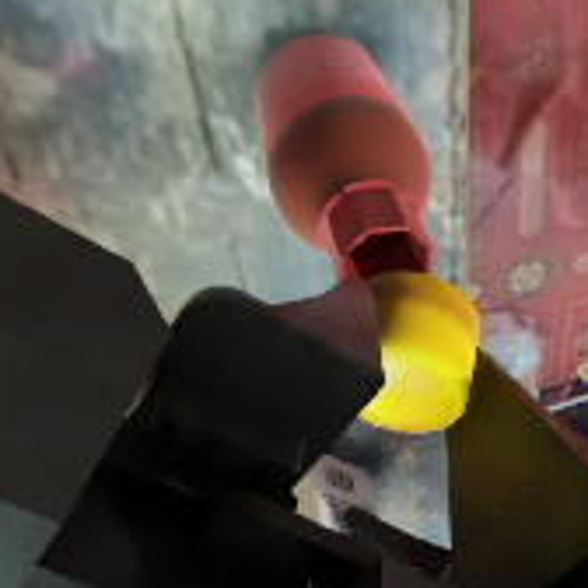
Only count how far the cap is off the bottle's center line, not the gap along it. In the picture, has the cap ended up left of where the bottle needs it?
No
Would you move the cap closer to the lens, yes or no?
Yes
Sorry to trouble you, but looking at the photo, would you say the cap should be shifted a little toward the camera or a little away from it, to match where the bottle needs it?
toward
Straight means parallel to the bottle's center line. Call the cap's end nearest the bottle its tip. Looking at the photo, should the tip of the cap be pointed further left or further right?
It should be pointed further left.
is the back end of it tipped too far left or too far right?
left
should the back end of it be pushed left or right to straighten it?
right
